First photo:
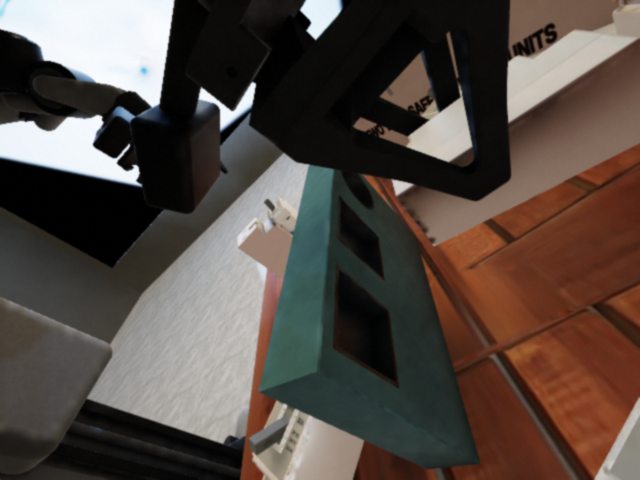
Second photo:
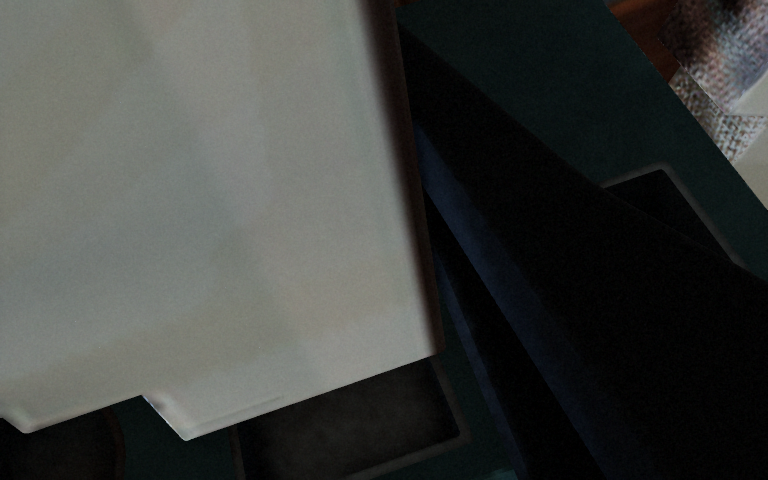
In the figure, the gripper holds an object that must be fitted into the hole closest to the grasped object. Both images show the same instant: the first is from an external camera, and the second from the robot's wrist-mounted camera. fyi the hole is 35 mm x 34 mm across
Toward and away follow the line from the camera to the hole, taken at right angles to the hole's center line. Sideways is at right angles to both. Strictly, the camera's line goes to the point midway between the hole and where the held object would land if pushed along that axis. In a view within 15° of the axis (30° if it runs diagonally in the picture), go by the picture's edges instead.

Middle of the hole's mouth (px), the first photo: [361, 237]
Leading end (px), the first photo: [409, 204]
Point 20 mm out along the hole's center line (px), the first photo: [393, 218]
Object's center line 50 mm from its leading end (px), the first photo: [520, 138]
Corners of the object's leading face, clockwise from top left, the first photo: [385, 164], [420, 208], [434, 248], [393, 200]
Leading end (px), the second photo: [287, 288]
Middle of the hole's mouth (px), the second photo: [328, 374]
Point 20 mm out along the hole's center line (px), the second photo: [301, 315]
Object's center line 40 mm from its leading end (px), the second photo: [185, 63]
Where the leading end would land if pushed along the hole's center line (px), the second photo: [331, 384]
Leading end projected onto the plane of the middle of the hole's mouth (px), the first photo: [358, 235]

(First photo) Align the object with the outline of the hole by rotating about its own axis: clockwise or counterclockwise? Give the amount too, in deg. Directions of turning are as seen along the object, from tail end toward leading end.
0°

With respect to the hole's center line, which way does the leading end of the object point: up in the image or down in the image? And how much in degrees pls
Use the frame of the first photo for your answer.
0°

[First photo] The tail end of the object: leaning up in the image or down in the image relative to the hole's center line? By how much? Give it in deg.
0°

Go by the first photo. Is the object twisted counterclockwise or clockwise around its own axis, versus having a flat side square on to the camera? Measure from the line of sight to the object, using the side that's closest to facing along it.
Counterclockwise

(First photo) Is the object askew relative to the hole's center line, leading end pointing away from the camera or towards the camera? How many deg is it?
0°

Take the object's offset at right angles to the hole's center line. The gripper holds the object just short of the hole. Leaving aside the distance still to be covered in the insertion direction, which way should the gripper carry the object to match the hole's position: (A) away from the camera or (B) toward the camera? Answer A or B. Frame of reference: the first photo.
A

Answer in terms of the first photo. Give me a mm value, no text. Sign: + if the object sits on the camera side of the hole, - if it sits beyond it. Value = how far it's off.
1.1

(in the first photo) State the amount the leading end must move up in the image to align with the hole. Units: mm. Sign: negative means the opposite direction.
-1.5
